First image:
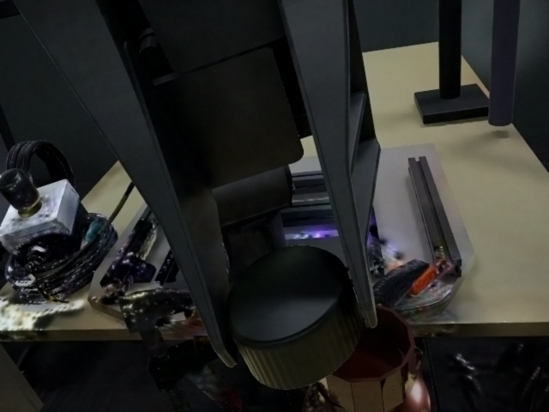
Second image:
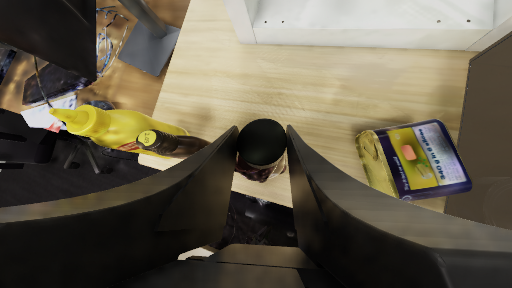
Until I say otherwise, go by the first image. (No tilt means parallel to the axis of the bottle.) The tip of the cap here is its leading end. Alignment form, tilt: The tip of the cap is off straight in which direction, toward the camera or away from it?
The tip is off straight by 3° away from the camera.
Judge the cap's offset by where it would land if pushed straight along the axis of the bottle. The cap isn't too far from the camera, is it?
No, it isn't.
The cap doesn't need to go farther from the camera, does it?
Yes, it does.
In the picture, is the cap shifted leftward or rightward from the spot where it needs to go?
It's shifted leftward.
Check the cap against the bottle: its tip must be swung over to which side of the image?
Left
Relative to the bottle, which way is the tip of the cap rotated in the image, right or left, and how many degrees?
Right, 7 degrees
